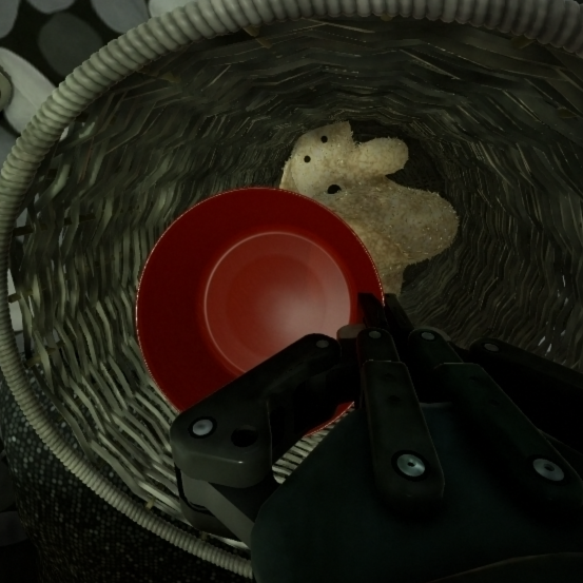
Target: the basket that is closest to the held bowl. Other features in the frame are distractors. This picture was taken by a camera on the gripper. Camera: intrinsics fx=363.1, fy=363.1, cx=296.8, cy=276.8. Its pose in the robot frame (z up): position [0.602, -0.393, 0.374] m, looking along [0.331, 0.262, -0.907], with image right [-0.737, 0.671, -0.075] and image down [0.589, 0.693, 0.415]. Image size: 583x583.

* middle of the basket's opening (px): (343, 291)
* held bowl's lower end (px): (275, 306)
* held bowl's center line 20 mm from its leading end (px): (267, 310)
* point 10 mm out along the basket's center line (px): (344, 299)
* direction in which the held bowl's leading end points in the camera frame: [0.16, -0.01, 0.99]
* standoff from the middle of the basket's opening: 2.87 cm
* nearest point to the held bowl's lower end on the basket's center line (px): (345, 314)
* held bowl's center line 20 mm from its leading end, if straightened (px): (271, 325)
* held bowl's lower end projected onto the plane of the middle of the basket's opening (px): (281, 285)
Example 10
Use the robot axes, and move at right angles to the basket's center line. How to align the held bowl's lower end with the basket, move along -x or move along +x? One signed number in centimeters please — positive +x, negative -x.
-2.80
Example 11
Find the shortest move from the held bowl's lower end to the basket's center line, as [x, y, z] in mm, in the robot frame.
[-28.0, 29.8, 0.0]
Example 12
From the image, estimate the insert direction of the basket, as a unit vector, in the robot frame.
[0.00, 0.00, -1.00]
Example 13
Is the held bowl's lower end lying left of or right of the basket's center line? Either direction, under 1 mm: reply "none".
left
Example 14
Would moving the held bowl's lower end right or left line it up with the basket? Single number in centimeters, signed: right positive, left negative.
4.08
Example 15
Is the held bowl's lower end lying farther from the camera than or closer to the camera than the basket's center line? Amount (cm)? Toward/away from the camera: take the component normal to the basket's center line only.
0.08 cm closer
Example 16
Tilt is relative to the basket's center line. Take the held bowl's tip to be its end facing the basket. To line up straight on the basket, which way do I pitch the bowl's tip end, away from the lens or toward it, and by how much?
Toward the lens, 24°
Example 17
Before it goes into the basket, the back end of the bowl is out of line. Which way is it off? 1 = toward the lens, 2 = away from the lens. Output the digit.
1
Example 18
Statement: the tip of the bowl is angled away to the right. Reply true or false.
true
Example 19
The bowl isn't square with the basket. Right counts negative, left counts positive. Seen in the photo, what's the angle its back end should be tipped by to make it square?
-6°
